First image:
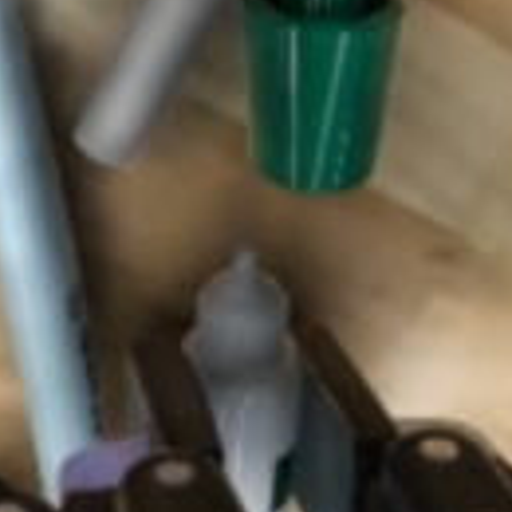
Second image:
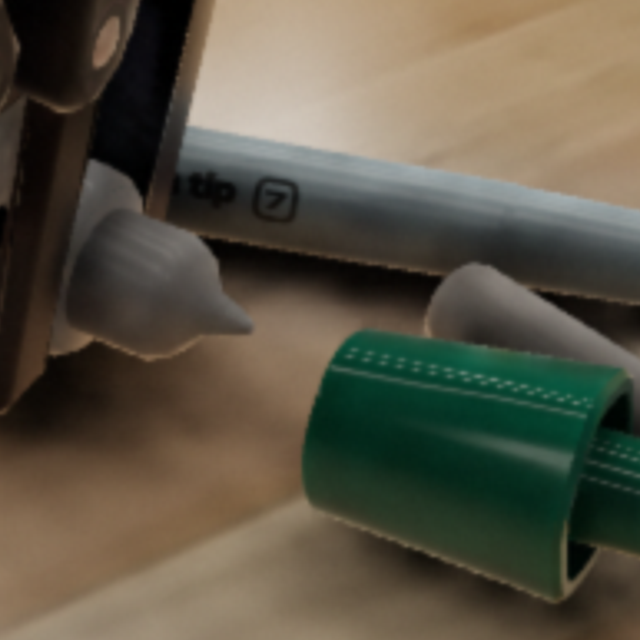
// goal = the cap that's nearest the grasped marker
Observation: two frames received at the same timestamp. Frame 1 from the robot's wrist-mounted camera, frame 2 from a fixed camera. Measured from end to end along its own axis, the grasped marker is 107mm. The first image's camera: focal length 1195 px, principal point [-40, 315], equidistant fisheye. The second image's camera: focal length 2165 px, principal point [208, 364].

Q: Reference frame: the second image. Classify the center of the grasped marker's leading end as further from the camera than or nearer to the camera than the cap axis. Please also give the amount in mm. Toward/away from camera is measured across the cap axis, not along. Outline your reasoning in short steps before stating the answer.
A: The second image: leading end at [252, 329], cap at [340, 418]
The first image: leading end at [246, 246], cap at [312, 161]
Let g be the gap along the axis, d the offset away from the second image's camera, and s the offset downward in the second image
s ≈ -5.2 mm
In the second image it looks 9.5 mm out along the axis: 0.95 g - 0.31 d = 9.5
In the first image it looks -7.4 mm across the axis (right is positive): -0.91 d + 0.4 s = -7.4
Solving: g = 11.9 mm, d = 5.8 mm
So: 5.8 mm further

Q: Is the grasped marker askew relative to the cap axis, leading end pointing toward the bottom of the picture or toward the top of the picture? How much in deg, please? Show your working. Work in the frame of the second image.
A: Leading end at [252, 329]
10 mm back along its center line: [153, 287]
If it were straight, that would be at [151, 301]
The difference has a component of 13.6 px toward the top of the picture
At about 11.28 px/mm, that's 13.6 / 11.28 = 1.2 mm
Its rear end leans asin(1.2 / 10) = 7° that way, so its leading end points toward the bottom of the picture
So: 7° down

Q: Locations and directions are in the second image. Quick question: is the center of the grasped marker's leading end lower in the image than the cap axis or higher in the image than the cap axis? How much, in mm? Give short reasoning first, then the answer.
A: Leading end at [252, 329], cap at [340, 418]
Gap along the axis ≈ 11.8 mm
Pushed straight in, it lands at [377, 364]
Its miss has a component of 62.2 px toward the top of the picture
Scale that way ≈ 11.92 px/mm
Offset = 62.2 / 11.92 = 5.2 mm
So: 5.2 mm higher
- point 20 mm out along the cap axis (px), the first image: [300, 293]
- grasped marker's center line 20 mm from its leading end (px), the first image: [236, 380]
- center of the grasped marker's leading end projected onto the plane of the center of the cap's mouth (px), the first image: [251, 165]

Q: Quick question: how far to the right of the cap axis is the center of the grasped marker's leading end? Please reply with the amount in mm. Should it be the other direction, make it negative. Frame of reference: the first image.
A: -7.5

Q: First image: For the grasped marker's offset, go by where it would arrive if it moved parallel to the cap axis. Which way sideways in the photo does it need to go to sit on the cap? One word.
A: right
